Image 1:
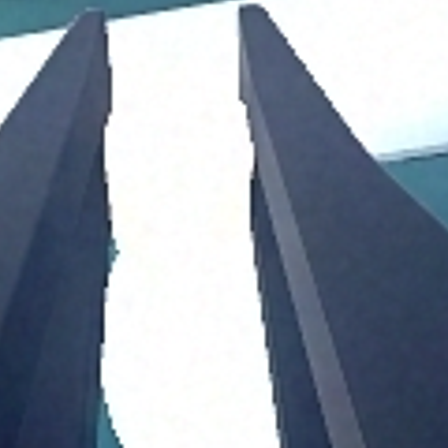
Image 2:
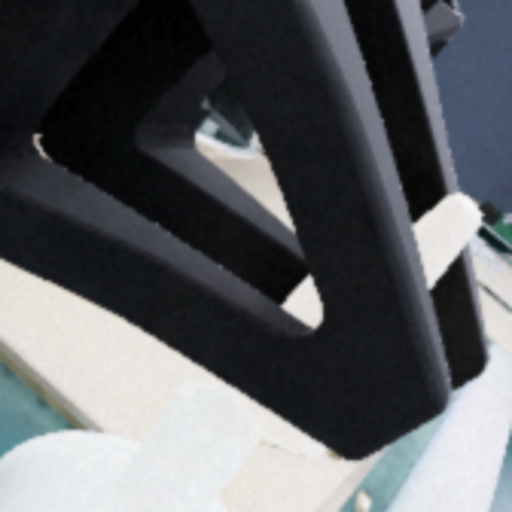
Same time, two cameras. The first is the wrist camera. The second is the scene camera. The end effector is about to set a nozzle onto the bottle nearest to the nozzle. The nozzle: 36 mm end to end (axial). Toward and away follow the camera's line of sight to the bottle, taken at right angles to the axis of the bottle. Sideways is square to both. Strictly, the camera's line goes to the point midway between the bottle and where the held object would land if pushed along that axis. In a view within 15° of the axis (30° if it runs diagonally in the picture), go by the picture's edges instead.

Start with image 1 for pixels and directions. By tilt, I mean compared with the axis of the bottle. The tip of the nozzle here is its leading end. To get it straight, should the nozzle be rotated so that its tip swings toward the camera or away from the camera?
Away from the camera
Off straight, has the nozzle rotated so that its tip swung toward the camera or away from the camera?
Toward the camera
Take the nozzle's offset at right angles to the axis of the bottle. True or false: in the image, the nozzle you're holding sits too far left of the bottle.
True
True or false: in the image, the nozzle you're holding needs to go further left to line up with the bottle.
False
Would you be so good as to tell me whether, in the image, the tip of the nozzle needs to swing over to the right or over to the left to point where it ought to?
It needs to swing 9° over to the right.
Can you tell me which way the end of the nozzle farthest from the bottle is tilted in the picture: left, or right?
Right
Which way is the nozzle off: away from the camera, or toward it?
away
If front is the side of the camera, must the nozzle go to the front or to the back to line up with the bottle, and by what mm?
To the front, 6.2 mm.
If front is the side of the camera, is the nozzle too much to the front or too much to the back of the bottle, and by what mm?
Too much to the back, 6.2 mm.
